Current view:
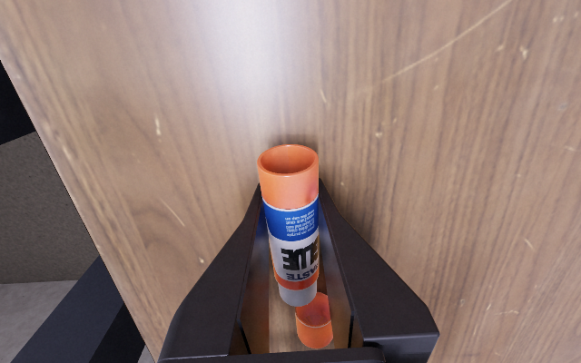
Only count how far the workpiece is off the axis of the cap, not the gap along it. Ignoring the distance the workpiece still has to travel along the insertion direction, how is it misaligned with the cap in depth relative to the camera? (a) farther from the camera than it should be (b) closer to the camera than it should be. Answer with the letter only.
b
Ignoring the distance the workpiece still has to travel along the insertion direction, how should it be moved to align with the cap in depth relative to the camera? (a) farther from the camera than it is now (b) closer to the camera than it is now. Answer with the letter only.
a
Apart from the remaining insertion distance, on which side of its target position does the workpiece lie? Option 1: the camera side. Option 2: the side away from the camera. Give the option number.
1
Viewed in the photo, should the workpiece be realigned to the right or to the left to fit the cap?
Right
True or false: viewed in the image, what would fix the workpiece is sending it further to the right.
True
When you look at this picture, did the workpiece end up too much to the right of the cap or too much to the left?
left
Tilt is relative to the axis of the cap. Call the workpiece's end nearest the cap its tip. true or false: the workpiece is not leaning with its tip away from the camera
false
